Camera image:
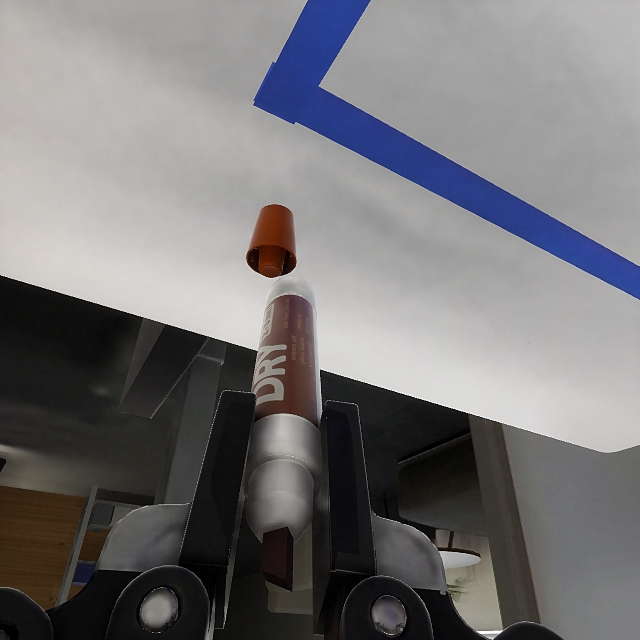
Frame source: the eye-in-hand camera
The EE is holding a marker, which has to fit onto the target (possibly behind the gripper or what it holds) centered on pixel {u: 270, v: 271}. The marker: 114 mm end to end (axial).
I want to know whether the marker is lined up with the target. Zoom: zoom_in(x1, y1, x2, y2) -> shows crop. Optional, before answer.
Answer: zoom_in(230, 250, 370, 390)
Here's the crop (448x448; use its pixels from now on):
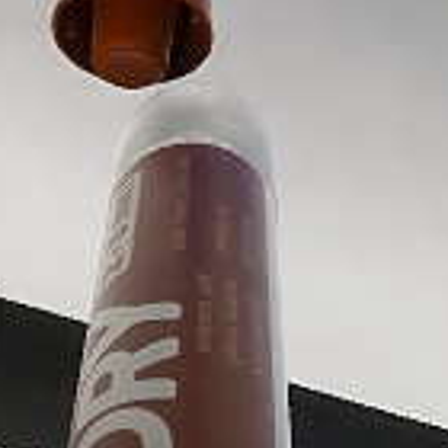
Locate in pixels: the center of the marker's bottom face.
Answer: (196, 155)
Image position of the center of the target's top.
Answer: (128, 69)
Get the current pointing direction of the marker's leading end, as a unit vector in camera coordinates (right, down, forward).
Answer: [-0.03, -0.43, 0.90]
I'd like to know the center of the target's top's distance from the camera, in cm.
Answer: 18.4 cm
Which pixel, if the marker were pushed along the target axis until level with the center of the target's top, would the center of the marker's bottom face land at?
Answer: (201, 84)
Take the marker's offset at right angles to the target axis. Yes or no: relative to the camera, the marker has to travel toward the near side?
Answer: Yes
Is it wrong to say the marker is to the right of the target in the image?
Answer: No
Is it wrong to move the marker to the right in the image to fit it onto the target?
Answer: Yes
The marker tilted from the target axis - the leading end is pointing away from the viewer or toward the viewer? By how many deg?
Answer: 31 degrees away
